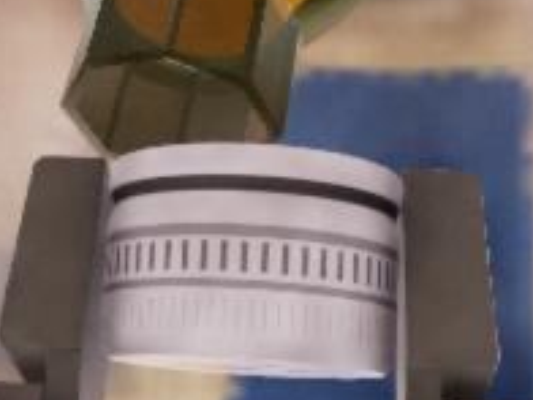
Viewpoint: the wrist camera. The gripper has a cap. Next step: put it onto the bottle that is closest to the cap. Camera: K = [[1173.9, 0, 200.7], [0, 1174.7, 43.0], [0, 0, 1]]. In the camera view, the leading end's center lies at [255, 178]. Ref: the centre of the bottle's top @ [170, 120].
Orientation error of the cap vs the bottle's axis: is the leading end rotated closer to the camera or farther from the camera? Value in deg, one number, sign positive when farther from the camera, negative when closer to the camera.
-20.0

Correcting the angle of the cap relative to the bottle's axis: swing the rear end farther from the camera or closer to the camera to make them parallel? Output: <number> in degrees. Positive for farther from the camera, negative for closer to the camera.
-20.0

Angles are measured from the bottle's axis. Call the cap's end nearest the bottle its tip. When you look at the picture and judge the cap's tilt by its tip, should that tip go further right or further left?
The tip should go further right.

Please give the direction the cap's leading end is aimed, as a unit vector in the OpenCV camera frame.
[0.06, -0.95, 0.32]

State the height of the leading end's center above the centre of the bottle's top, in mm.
5.4 mm

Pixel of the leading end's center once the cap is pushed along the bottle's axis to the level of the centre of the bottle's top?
[263, 134]

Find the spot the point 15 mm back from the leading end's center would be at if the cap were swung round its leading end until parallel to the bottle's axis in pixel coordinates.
[231, 312]

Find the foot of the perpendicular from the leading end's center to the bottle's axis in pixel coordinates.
[160, 163]
